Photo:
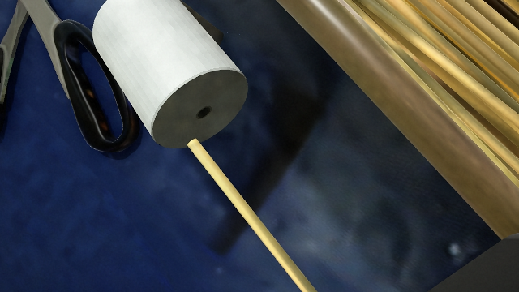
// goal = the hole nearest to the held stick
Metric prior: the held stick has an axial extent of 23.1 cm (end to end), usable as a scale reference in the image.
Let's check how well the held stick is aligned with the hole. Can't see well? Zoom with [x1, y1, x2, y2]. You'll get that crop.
[120, 100, 250, 230]
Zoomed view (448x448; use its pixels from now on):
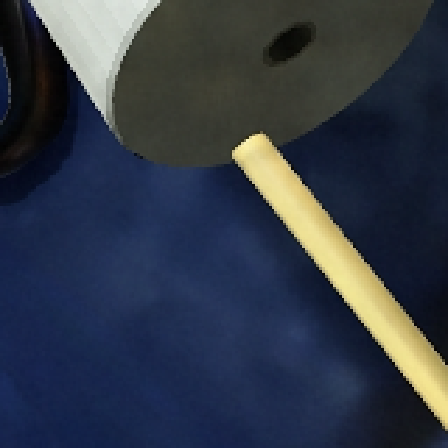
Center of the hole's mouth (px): x=289, y=44
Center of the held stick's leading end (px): x=247, y=144
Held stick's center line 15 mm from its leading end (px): x=341, y=260
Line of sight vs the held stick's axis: 77°
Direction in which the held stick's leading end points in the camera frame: [-0.64, -0.77, 0.07]
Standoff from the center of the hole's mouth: 8.6 mm
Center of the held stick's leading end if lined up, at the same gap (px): x=333, y=101
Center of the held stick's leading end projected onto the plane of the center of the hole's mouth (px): x=204, y=83
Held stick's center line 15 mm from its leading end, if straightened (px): x=327, y=259
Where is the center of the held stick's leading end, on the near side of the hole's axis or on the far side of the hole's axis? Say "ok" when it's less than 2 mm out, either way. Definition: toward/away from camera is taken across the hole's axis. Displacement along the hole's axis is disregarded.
Near side
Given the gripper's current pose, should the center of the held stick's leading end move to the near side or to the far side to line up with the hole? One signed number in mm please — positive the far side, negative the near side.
2.9
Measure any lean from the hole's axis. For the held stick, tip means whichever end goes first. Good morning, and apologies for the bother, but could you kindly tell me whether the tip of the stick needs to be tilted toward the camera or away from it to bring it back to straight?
Away
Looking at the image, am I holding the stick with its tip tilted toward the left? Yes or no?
Yes
